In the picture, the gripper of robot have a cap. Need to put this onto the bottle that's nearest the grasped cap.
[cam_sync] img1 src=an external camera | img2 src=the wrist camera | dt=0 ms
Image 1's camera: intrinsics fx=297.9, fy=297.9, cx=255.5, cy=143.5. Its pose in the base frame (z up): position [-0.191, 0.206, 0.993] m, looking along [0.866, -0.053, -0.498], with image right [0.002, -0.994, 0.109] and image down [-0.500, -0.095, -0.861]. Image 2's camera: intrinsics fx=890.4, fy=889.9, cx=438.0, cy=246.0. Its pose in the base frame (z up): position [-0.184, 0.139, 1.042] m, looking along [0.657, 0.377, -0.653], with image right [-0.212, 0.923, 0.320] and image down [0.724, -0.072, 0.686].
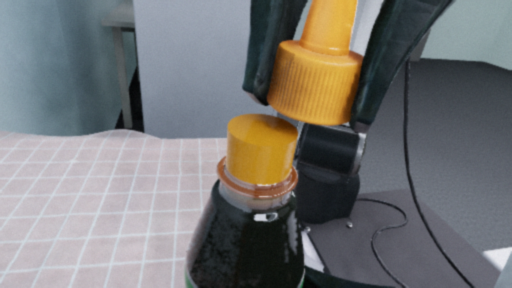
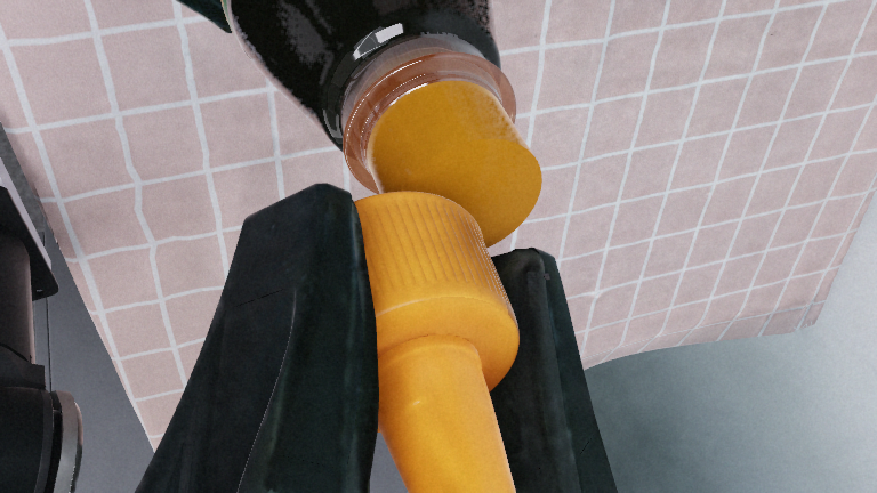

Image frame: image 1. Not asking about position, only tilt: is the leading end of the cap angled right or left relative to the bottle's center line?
Left

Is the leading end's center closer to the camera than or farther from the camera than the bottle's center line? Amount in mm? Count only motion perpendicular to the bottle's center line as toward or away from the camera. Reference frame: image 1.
Farther, 8 mm

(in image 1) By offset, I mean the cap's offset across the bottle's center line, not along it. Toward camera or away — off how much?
8 mm away from the camera.

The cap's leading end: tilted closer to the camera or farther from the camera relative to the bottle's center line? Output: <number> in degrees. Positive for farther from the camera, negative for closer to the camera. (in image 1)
0

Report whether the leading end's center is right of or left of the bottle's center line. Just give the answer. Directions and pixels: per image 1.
Right

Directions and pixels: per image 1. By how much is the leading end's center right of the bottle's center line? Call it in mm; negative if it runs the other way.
15

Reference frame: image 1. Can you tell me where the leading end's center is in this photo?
[309, 105]

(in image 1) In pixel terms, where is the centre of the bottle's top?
[263, 128]

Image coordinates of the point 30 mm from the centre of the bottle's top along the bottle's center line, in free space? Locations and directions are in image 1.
[274, 41]

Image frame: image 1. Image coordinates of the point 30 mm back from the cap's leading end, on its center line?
[331, 17]

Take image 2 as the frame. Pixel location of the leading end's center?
[383, 268]

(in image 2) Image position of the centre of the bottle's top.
[469, 202]

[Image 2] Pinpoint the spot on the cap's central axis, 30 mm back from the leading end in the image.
[441, 433]

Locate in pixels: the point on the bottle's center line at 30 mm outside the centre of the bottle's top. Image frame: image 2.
[543, 343]

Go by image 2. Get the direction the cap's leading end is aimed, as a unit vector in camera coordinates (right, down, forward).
[-0.29, -0.69, 0.66]

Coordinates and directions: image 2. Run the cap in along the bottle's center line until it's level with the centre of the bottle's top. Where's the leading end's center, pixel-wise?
[368, 232]

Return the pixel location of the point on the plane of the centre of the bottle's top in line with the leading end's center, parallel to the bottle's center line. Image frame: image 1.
[305, 126]

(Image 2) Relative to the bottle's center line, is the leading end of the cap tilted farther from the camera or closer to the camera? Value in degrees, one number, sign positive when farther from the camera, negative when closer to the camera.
1

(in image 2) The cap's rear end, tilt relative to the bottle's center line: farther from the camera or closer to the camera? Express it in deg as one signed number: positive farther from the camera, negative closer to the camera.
-1

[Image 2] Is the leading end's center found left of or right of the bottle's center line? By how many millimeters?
Left, 17 mm
